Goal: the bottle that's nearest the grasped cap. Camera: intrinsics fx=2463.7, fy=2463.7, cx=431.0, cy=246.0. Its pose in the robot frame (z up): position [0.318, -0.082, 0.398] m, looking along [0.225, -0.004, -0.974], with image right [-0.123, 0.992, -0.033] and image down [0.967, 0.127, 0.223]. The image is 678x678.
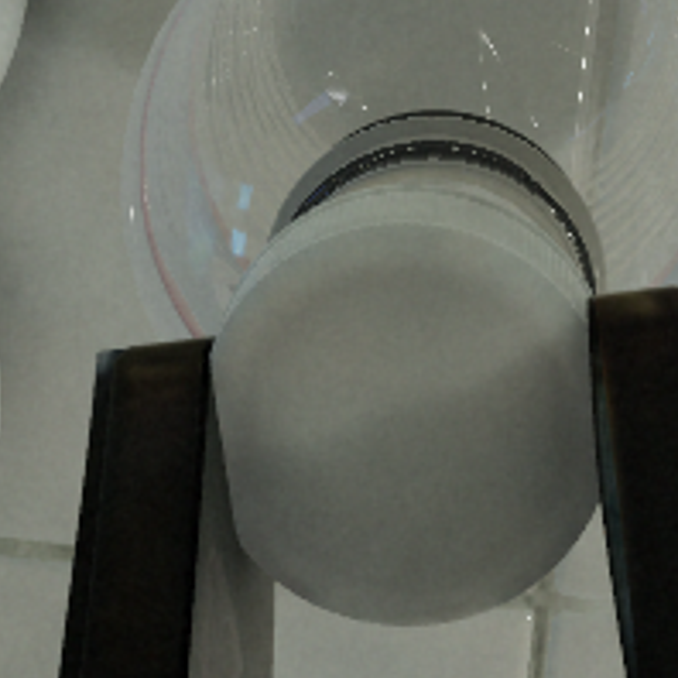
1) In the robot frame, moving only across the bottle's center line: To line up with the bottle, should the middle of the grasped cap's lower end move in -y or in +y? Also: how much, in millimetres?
0.5 mm +y

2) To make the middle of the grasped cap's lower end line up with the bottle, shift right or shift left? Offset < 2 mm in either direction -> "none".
none

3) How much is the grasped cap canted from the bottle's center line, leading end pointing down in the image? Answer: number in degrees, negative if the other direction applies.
2

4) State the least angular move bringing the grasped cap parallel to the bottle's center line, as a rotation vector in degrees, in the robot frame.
[0, 2, 0]

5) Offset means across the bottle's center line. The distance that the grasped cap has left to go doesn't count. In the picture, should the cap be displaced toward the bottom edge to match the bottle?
Yes

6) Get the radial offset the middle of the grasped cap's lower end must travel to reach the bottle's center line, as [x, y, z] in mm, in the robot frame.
[3.1, 0.5, 0.0]
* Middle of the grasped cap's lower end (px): (413, 380)
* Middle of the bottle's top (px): (429, 320)
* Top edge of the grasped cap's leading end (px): (413, 182)
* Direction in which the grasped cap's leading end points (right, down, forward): [0.03, -0.19, 0.98]

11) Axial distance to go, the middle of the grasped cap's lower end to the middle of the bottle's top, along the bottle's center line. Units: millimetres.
Unclear when looking along the axis: about 17 to 37 mm. A side view would settle it.
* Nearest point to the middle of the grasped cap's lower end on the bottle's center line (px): (415, 426)
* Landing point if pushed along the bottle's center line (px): (427, 280)
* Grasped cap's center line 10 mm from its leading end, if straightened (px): (406, 425)
